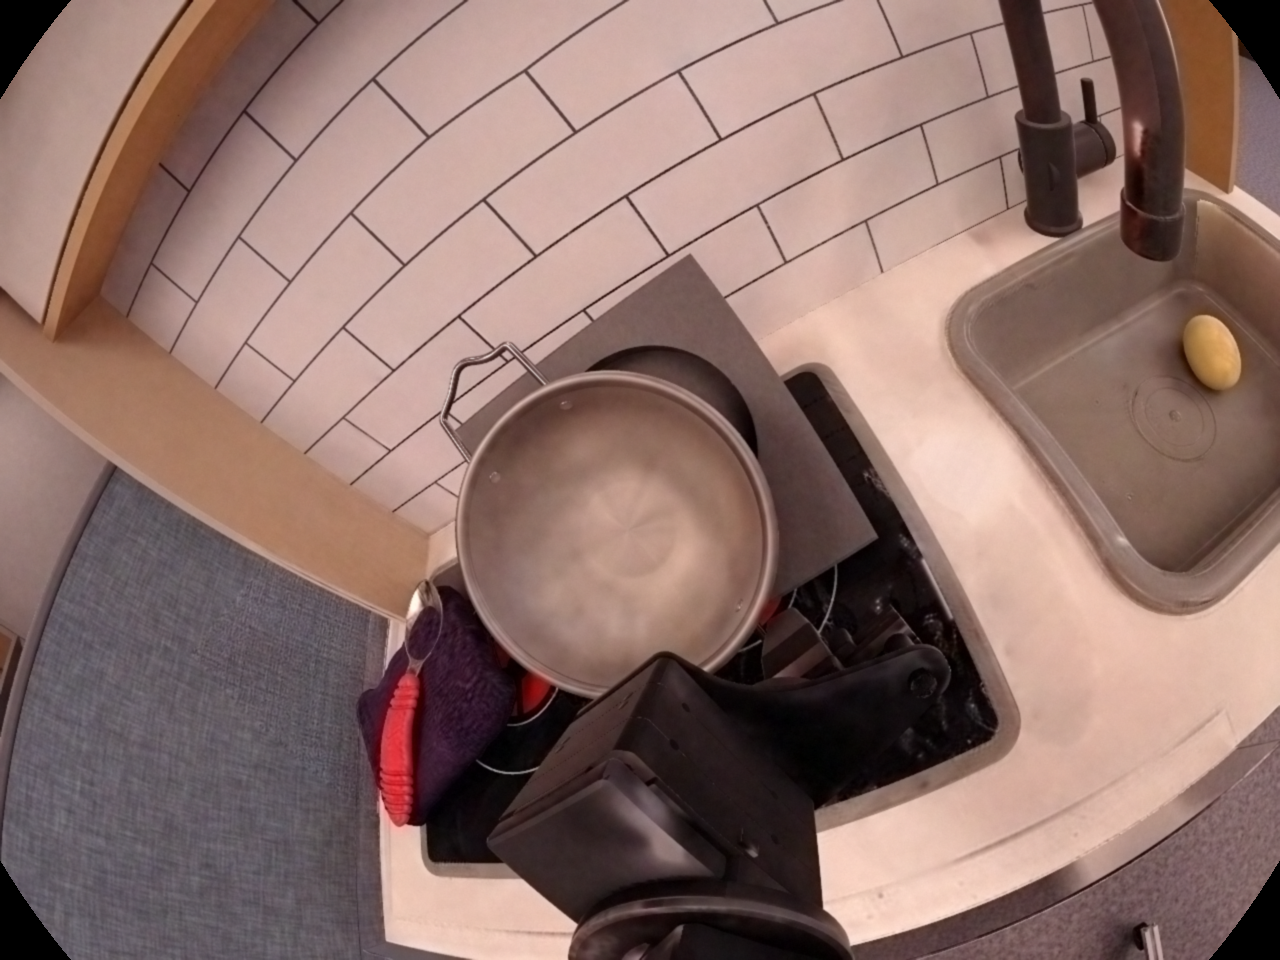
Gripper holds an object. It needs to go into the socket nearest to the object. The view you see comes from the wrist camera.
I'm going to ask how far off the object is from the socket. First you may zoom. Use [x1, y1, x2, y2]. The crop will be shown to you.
[430, 220, 1080, 870]
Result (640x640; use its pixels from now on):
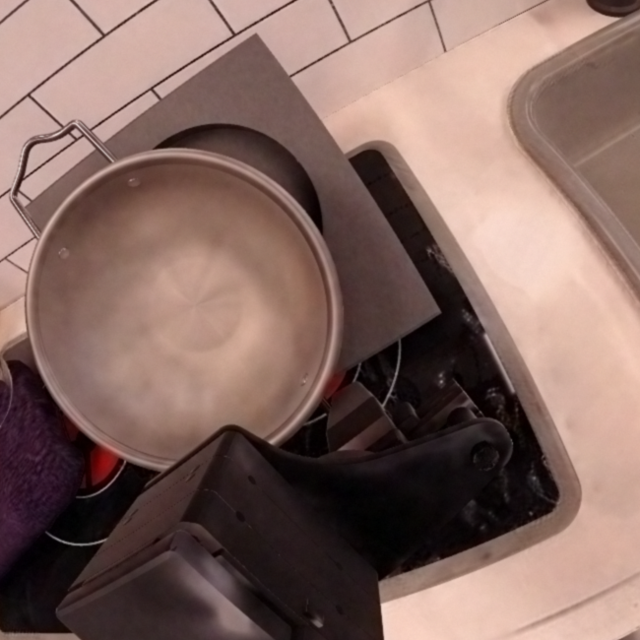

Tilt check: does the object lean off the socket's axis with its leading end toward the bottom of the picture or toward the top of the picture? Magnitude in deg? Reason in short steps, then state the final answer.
Leading end at (195, 304)
30 mm back along its center line: (169, 319)
If it were straight, that would be at (167, 320)
The difference has a component of 1.5 px toward the top of the picture
At about 3.37 px/mm, that's 1.5 / 3.37 = 0.4 mm
Its rear end leans asin(0.4 / 30) = 1° that way, so its leading end points toward the bottom of the picture
=> 1° down

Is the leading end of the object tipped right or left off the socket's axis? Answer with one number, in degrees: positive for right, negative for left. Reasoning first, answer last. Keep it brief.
Leading end at (195, 304)
30 mm back along its center line: (169, 319)
If it were straight, that would be at (167, 320)
The difference has a component of 2.2 px right
At about 3.27 px/mm, that's 2.2 / 3.27 = 0.7 mm
Its rear end leans asin(0.7 / 30) = 1° that way, so its leading end points left
=> -1

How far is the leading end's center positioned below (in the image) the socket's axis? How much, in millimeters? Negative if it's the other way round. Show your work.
Leading end at (195, 304), socket at (215, 228)
Gap along the axis ≈ 10.6 mm
Pushed straight in, it lands at (202, 300)
Its miss has a component of 72.0 px toward the bottom of the picture
Scale that way ≈ 2.74 px/mm
Offset = 72.0 / 2.74 = 26.3 mm
=> 26.3

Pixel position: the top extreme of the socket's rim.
(215, 123)

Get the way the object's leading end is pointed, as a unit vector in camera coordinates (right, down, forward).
[0.22, -0.05, 0.97]
